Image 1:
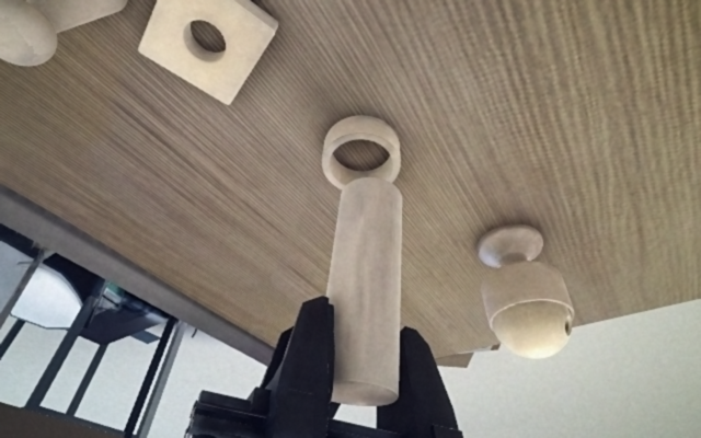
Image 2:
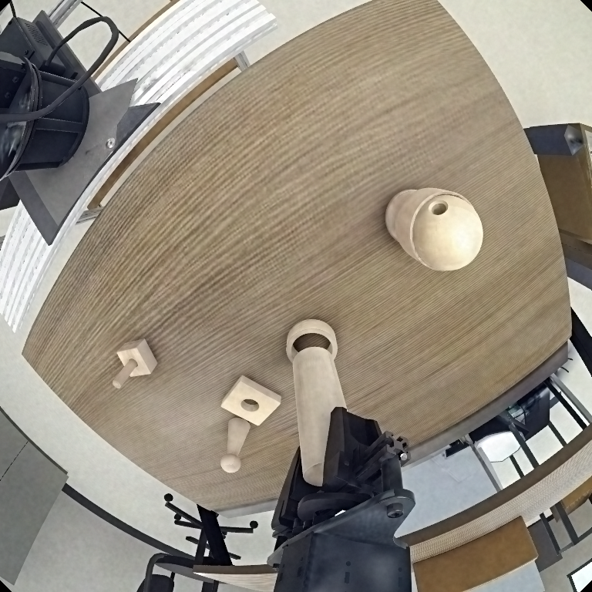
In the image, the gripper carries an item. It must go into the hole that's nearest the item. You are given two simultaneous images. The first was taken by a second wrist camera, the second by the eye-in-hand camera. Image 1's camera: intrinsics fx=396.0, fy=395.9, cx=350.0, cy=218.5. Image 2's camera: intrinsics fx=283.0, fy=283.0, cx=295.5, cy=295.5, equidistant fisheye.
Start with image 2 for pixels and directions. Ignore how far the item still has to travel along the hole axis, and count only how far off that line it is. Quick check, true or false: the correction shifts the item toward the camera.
False

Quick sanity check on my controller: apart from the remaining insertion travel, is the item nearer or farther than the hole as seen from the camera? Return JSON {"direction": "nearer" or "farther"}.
{"direction": "nearer"}

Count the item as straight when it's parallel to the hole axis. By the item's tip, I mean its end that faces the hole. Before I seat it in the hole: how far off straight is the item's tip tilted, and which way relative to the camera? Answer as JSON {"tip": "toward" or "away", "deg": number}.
{"tip": "toward", "deg": 3}

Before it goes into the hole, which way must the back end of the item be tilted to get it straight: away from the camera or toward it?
The back end must be tilted 3° toward the camera.

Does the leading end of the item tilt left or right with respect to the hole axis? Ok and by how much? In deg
5 degrees left

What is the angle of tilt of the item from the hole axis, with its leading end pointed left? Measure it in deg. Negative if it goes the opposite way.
5

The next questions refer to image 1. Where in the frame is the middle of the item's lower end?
(371, 197)

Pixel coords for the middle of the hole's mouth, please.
(360, 165)

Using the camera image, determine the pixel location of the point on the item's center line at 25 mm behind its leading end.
(367, 239)

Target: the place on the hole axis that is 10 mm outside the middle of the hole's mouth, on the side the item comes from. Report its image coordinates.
(360, 178)

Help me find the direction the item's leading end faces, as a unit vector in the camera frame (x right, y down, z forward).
[0.09, -0.78, 0.61]

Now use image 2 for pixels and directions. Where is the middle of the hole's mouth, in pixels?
(311, 350)

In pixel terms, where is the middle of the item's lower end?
(312, 362)

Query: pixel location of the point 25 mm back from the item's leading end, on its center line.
(317, 386)

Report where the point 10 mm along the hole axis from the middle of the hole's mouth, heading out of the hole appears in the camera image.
(312, 358)

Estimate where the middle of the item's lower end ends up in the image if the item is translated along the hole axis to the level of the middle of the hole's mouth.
(312, 344)

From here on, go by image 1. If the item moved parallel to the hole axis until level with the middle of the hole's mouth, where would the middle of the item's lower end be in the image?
(371, 166)
